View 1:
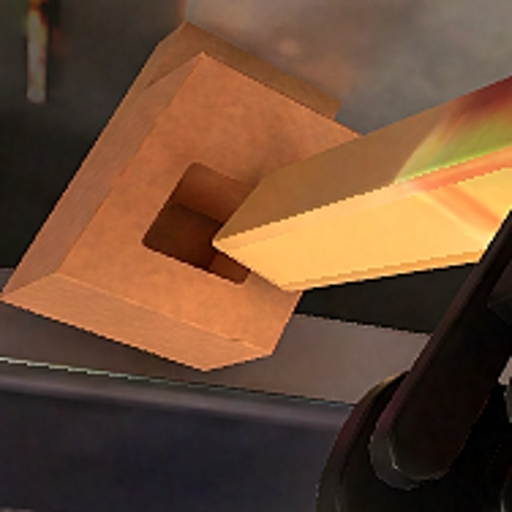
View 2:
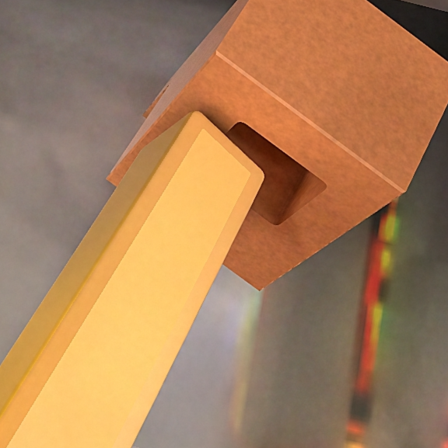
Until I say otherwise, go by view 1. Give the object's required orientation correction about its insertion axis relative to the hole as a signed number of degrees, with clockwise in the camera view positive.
-8.9°

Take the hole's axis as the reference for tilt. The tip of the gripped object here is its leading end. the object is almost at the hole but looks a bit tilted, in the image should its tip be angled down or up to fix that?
its tip should be angled down.

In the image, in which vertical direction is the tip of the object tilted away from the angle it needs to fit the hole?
Up

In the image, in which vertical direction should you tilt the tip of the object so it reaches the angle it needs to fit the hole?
Down

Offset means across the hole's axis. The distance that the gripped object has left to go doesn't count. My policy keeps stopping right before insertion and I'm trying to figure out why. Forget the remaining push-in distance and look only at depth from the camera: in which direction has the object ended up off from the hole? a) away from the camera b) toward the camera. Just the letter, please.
a

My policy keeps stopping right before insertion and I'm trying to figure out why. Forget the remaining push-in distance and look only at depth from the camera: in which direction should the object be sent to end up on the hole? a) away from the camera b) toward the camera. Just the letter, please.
b

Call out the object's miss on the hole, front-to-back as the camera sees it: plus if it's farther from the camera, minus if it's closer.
+11.1 mm

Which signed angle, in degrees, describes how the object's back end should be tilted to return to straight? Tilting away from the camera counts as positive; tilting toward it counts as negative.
+3.8°

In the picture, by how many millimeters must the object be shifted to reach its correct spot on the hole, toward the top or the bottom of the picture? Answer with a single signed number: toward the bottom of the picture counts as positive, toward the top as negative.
-8.5 mm

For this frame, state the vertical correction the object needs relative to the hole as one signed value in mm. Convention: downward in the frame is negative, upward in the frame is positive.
+8.5 mm

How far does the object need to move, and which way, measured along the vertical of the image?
8.5 mm toward the top
